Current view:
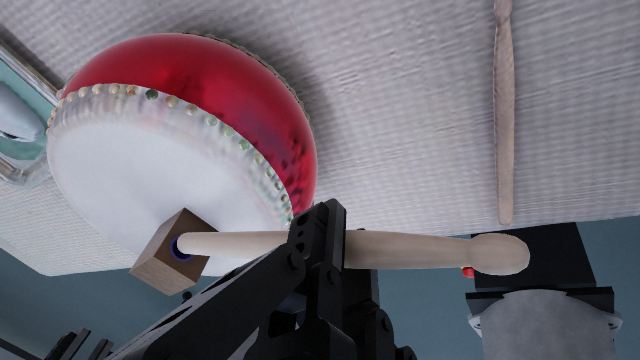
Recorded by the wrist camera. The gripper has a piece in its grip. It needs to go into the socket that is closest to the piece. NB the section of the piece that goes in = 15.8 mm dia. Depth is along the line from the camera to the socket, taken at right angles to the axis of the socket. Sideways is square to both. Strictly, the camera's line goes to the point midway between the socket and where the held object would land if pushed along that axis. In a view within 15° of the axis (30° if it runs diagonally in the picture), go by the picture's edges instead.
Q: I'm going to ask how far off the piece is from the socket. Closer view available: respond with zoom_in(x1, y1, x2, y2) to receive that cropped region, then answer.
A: zoom_in(160, 190, 260, 290)
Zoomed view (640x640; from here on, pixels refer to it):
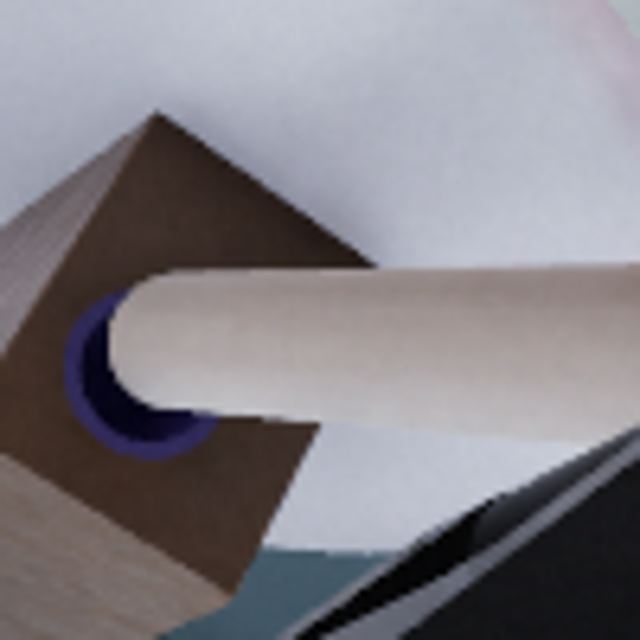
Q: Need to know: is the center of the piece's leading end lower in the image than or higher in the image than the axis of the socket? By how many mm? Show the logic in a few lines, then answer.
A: Leading end at [169, 339], socket at [148, 372]
Gap along the axis ≈ 7.1 mm
Pushed straight in, it lands at [140, 357]
Its miss has a component of 17.1 px up in the image
Scale that way ≈ 8.3 px/mm
Offset = 17.1 / 8.3 = 2.1 mm
=> higher, 2.1 mm
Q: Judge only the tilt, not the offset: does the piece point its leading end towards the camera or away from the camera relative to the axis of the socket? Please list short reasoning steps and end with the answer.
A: Leading end at [169, 339]
50 mm back along its center line: [352, 346]
If it were straight, that would be at [394, 201]
The difference has a component of 97.1 px towards the camera
At about 8.11 px/mm, that's 97.1 / 8.11 = 12.0 mm
Its rear end leans asin(12.0 / 50) = 14° that way, so its leading end points away from the camera
=> away
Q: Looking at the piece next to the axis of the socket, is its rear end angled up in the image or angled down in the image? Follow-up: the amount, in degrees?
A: down, 12 deg
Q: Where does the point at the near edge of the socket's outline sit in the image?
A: [90, 407]
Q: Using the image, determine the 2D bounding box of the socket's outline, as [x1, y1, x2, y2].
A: [80, 304, 214, 442]
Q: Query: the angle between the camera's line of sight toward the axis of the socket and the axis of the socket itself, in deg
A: 31 deg
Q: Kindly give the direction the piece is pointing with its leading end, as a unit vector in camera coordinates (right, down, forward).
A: [-0.65, 0.11, 0.75]
